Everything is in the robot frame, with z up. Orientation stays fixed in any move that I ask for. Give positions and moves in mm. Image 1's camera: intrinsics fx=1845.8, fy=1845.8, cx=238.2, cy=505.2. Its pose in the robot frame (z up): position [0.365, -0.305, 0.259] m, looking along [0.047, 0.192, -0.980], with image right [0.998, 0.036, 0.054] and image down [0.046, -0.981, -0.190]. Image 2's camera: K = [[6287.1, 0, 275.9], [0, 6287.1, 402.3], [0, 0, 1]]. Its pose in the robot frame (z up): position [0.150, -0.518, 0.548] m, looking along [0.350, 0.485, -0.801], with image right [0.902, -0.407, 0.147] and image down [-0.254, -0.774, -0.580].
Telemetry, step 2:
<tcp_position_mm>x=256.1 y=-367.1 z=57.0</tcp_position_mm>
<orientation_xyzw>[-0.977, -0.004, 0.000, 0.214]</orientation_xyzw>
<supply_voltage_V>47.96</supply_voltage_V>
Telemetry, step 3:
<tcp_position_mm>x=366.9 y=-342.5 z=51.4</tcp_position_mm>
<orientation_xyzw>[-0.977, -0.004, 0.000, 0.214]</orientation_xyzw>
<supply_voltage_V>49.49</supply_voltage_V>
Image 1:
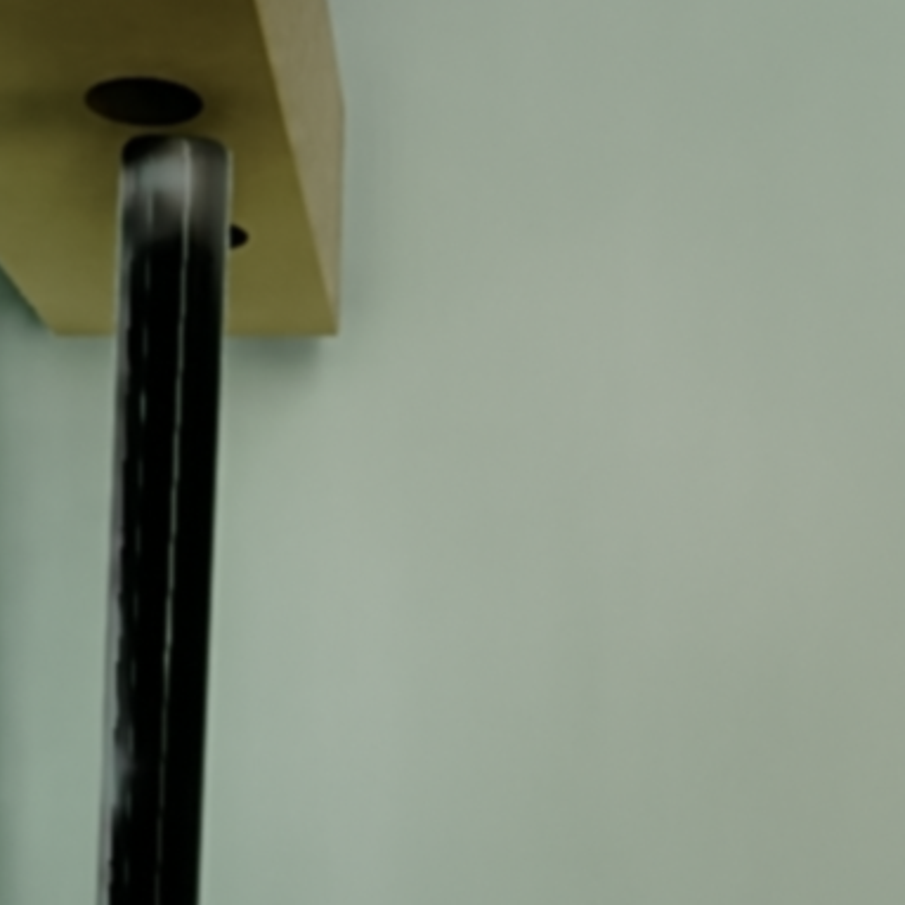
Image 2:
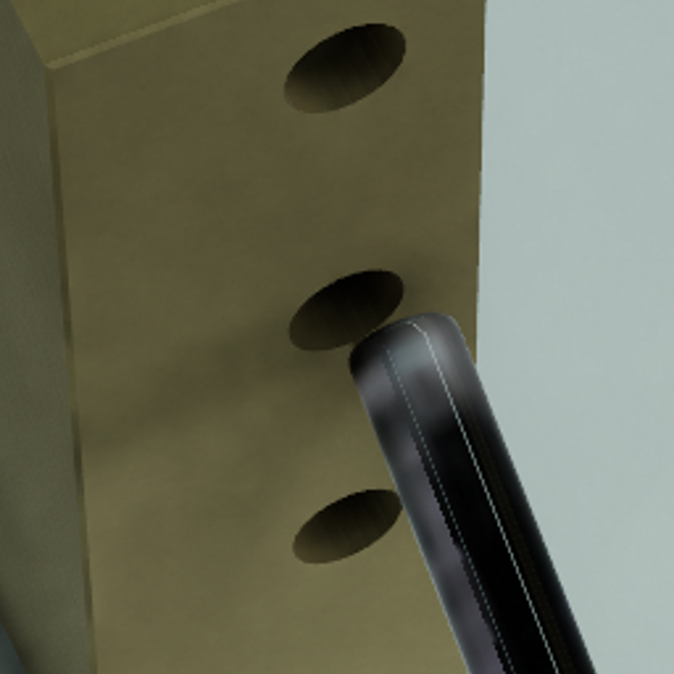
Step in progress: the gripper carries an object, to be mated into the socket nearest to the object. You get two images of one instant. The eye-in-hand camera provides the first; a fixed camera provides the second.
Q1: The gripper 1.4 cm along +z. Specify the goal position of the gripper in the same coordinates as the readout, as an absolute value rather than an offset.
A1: x=366.9 y=-342.5 z=65.4
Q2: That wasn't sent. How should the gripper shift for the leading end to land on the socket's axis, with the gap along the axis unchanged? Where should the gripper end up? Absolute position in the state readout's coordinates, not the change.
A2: x=363.4 y=-342.5 z=51.0
